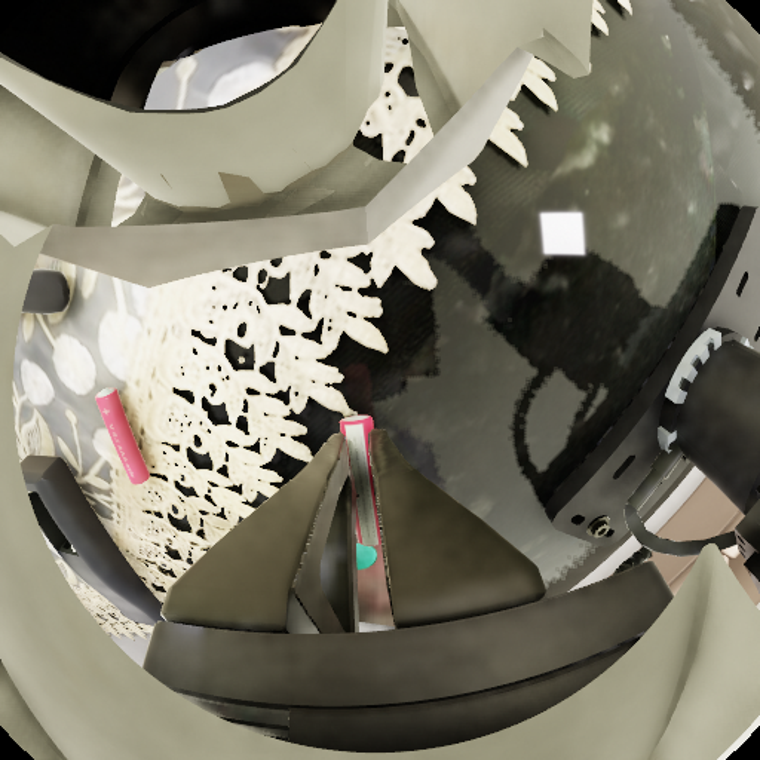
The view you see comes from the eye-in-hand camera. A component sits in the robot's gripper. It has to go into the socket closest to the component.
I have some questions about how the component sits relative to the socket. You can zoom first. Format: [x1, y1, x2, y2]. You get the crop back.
[290, 440, 470, 620]
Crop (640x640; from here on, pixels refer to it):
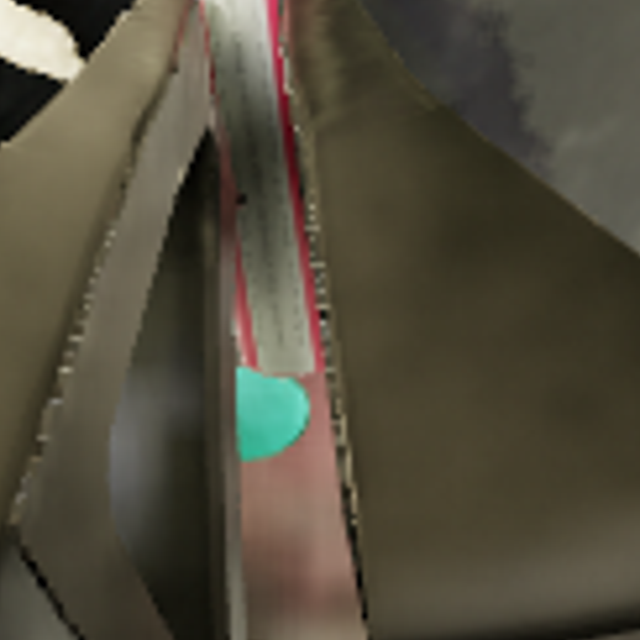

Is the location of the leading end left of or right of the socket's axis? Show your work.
Leading end at (296, 363), socket at (249, 412)
Gap along the axis ≈ 1.8 mm
Pushed straight in, it lands at (297, 375)
Its miss has a component of 54.0 px right
Scale that way ≈ 10.32 px/mm
Offset = 54.0 / 10.32 = 5.2 mm
Answer: Right

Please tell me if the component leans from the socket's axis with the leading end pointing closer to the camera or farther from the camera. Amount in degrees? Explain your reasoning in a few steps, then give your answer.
If it were straight, the component would be seen about 40° from end-on
It's seen about 59° from end-on
Its back end leans 59 - 40 = 19° farther from the camera, so its leading end points closer to the camera
Answer: 19 degrees closer

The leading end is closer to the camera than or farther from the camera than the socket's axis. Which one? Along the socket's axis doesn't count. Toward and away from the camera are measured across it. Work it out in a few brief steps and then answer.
Leading end at (296, 363), socket at (249, 412)
Gap along the axis ≈ 1.8 mm
Pushed straight in, it lands at (297, 375)
Its miss has a component of 29.6 px farther from the camera
Scale that way ≈ 7.82 px/mm
Offset = 29.6 / 7.82 = 3.8 mm
Answer: Farther
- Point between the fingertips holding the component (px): (249, 28)
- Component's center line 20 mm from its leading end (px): (269, 180)
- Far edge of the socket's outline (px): (243, 370)
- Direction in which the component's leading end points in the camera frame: [0.12, 0.99, 0.08]
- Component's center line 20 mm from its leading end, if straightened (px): (275, 220)
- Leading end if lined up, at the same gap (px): (247, 401)
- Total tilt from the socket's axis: 20 degrees
